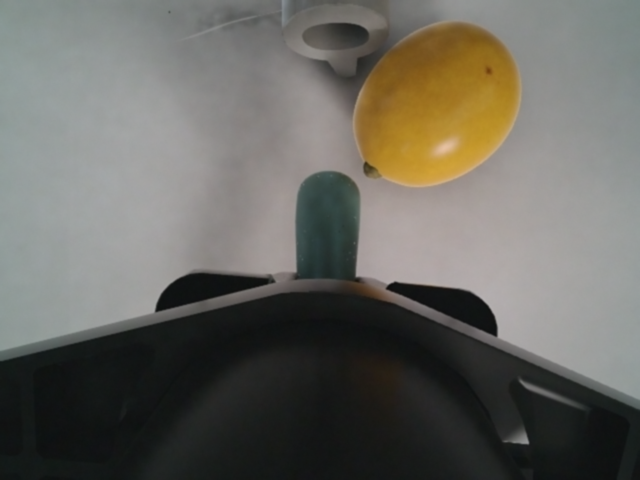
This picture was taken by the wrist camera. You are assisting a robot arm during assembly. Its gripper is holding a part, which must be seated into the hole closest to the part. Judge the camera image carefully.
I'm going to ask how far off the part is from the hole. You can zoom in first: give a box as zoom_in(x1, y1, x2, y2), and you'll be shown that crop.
zoom_in(150, 0, 490, 340)
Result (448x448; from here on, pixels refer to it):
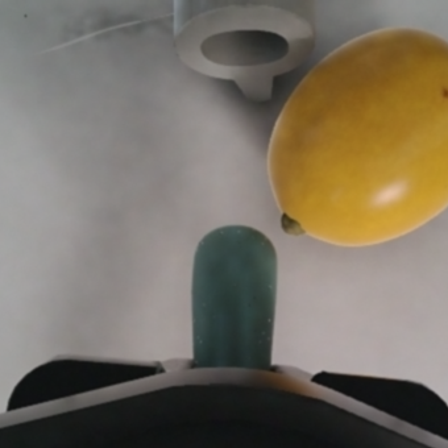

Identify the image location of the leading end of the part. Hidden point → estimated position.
(238, 226)

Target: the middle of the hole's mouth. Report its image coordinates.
(244, 49)

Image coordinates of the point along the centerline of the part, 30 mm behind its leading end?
(231, 329)

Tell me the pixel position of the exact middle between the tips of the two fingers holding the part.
(230, 398)

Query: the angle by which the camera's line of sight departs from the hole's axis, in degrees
63°

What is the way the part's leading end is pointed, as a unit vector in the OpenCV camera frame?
[0.06, -1.00, 0.03]

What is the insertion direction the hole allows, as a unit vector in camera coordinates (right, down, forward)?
[0.00, -1.00, -0.03]

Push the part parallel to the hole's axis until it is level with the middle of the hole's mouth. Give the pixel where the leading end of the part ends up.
(238, 44)

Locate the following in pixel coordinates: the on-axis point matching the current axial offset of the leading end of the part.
(244, 227)

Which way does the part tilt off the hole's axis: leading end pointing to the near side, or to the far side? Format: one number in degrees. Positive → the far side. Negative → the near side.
4

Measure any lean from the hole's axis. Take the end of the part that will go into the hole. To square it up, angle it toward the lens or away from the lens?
Toward the lens

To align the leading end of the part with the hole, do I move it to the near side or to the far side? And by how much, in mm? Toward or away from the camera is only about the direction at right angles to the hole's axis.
far side, 2.4 mm

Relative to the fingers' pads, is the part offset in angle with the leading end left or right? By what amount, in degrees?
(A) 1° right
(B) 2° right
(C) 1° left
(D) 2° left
D

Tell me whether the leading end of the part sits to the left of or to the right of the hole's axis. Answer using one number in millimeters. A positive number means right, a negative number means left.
-2.0

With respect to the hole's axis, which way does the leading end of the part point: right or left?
right

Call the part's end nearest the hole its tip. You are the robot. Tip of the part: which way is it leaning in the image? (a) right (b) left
a
